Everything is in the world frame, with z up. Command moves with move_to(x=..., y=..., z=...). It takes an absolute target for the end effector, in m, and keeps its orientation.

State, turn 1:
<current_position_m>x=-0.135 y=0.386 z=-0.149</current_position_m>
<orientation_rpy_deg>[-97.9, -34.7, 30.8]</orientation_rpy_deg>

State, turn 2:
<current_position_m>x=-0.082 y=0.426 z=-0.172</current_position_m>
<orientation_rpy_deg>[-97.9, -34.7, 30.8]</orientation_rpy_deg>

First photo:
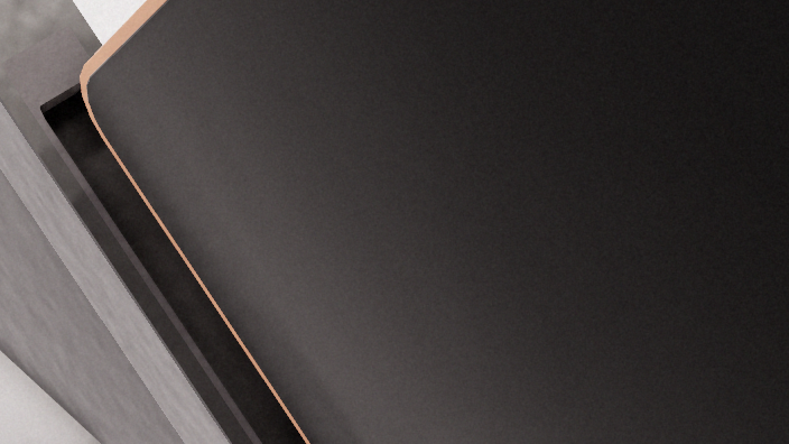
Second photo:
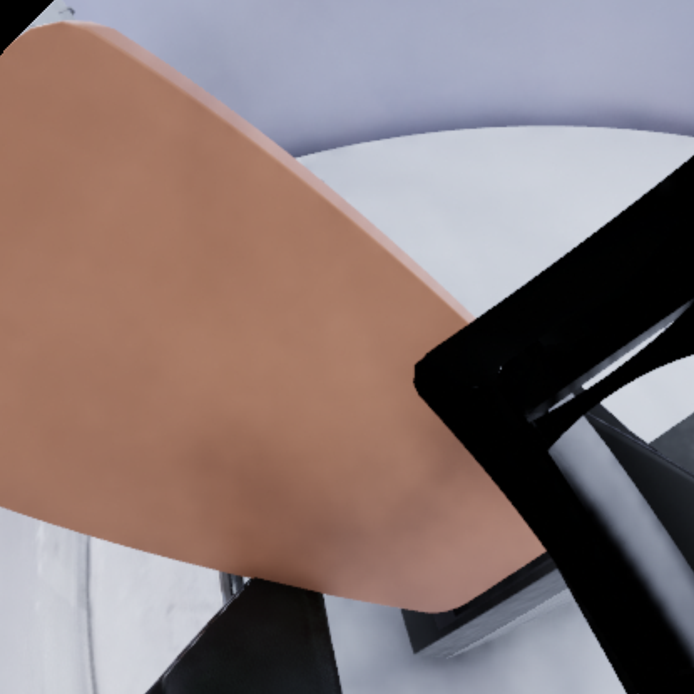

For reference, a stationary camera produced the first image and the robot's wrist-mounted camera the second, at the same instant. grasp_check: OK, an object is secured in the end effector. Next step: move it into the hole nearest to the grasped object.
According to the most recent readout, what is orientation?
[-97.9, -34.7, 30.8]
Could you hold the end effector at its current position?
move_to(x=-0.082, y=0.426, z=-0.172)
